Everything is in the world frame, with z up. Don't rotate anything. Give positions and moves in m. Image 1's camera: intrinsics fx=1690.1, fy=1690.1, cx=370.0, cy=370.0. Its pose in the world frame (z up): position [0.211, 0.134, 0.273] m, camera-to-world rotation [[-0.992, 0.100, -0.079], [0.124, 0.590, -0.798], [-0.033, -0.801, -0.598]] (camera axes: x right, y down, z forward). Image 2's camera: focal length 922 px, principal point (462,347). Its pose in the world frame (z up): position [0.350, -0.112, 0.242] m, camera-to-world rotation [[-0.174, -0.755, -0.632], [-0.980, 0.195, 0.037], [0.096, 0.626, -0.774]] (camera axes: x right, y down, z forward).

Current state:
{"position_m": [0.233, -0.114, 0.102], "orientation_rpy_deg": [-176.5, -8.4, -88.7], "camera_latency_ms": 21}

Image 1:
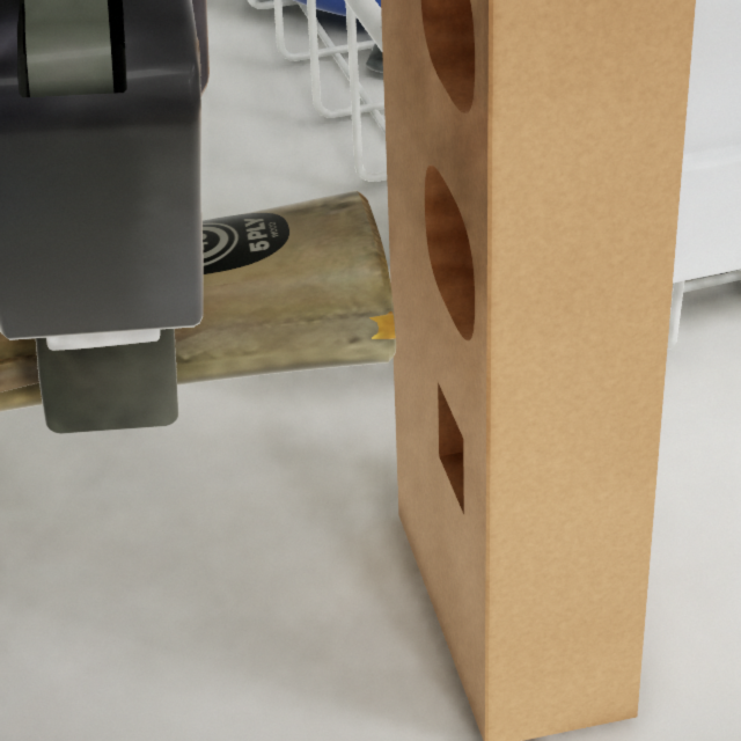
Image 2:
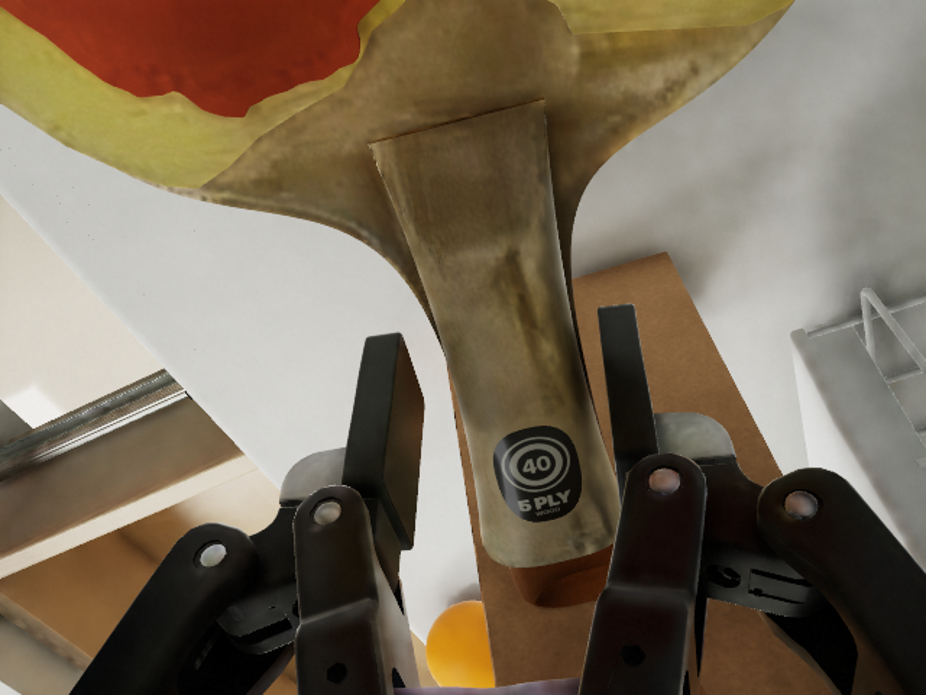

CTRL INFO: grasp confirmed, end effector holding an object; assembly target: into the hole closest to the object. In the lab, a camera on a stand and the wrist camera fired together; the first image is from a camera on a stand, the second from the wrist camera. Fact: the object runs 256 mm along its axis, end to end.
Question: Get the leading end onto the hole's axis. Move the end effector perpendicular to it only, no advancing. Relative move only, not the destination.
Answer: [0.000, -0.004, 0.000]
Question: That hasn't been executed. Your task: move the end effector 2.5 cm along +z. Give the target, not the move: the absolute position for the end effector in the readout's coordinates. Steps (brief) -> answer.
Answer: Now at [0.233, -0.114, 0.102]
Move by [0.000, 0.000, 0.025]
x: 0.233 + 0.000 = 0.233
y: -0.114 + 0.000 = -0.114
z: 0.102 + 0.025 = 0.127
So: [0.233, -0.114, 0.127]
